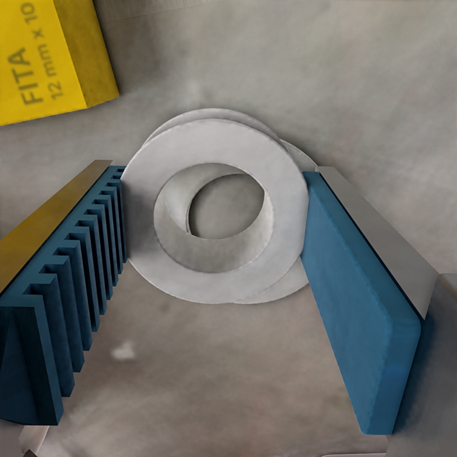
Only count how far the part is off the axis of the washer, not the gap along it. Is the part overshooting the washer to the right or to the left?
left

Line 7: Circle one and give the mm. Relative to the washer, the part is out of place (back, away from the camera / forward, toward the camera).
Forward, toward the camera, 14 mm

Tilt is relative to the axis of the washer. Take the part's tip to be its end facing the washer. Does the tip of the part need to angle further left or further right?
Further right
